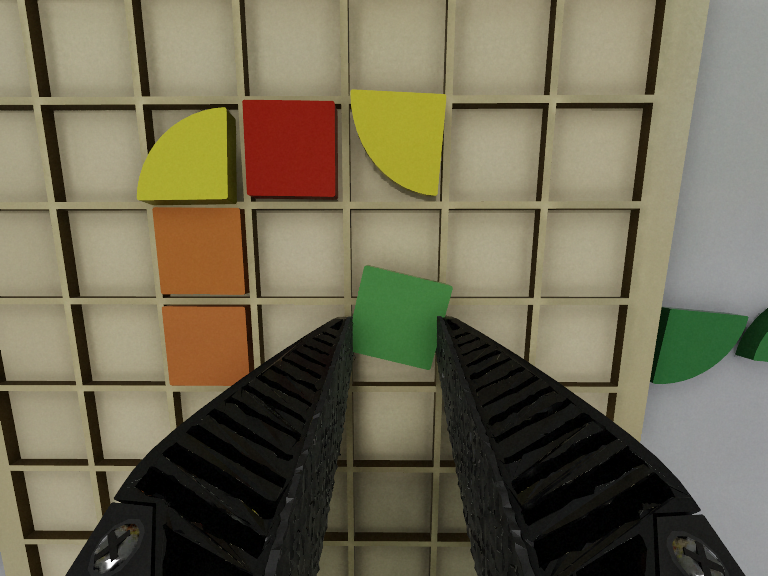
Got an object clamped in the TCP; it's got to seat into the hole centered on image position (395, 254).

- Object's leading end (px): (397, 315)
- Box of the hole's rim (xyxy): [349, 208, 442, 298]
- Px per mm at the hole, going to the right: 3.2
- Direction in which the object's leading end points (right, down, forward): [0.03, -0.14, 0.99]
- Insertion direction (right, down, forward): [0.01, -0.13, 0.99]
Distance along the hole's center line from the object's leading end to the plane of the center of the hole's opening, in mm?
Hard to tell when looking along the axis: probably 1 to 12 mm. A look from the side would settle it.
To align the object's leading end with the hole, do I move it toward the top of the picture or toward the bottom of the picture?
Up
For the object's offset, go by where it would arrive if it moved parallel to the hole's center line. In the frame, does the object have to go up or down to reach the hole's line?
It has to go up in the frame.
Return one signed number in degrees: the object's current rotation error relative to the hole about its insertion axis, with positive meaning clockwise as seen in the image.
13
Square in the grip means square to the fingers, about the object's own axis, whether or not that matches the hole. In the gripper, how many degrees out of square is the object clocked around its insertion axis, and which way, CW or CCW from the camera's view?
14° CW
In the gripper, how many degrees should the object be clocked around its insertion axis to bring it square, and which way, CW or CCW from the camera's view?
14° CCW
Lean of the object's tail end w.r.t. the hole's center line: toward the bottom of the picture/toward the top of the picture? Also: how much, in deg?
0°
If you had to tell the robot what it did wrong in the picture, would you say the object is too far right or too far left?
I'd say it's too far right.
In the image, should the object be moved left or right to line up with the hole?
Left
